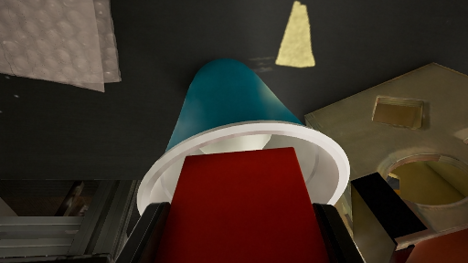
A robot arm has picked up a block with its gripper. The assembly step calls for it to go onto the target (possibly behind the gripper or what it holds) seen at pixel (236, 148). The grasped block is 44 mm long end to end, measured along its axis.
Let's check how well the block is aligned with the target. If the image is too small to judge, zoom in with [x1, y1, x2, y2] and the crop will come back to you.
[130, 23, 370, 263]
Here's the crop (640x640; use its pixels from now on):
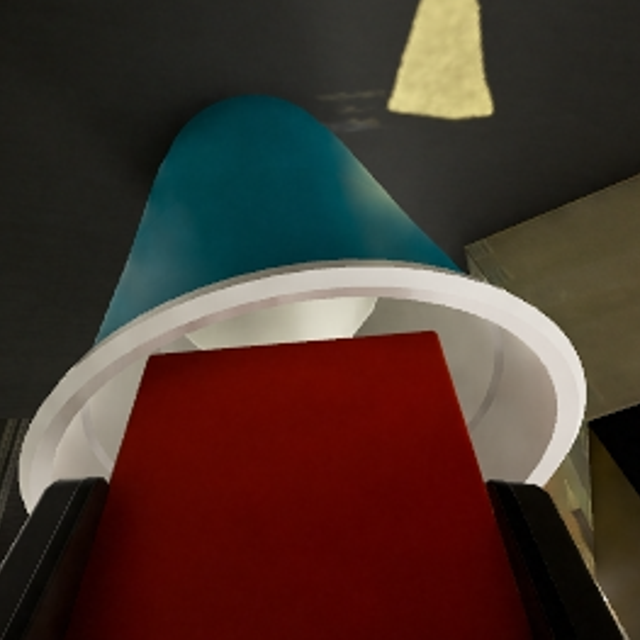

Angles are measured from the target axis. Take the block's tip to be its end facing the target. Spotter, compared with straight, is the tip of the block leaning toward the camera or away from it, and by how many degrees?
Away from the camera, 2.7°

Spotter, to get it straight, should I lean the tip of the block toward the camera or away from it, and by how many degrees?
Toward the camera, 2.7°

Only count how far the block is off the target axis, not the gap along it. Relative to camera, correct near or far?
Far

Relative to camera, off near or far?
Near

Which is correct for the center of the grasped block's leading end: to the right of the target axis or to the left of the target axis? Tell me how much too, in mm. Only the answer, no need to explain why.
0.1 mm left

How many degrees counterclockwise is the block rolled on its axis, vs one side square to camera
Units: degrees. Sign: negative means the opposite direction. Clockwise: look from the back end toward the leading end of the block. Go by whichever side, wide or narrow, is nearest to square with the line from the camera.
6.1

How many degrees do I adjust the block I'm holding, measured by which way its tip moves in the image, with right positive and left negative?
-8.9°

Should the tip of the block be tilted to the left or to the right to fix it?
The tip should be tilted to the left.

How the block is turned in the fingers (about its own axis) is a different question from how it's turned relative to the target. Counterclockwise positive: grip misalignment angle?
+6.3°
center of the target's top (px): (285, 334)
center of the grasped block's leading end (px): (304, 430)
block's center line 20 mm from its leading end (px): (305, 544)
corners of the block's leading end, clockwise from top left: (147, 351), (437, 326), (427, 491), (210, 502)
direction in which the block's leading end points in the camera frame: [0.03, -0.62, 0.79]

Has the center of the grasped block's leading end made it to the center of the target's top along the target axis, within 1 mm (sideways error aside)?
no
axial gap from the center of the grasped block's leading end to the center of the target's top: 36.7 mm
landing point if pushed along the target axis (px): (277, 296)
